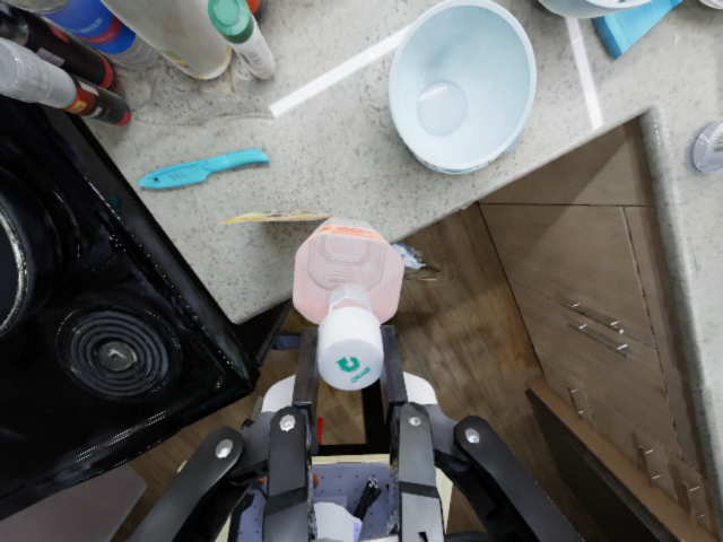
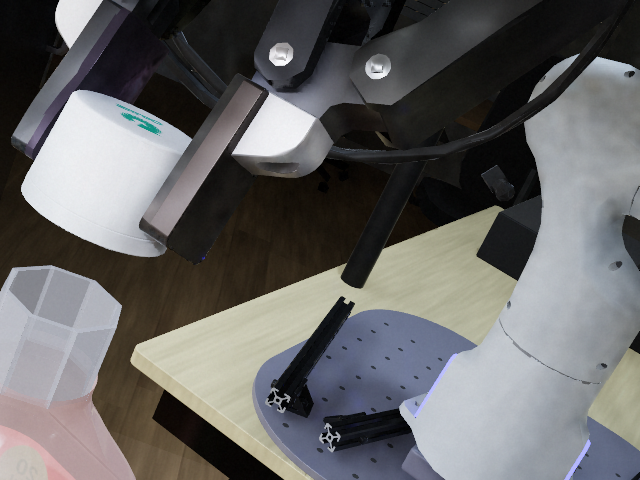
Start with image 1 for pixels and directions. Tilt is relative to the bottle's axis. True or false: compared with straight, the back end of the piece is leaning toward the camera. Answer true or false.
false
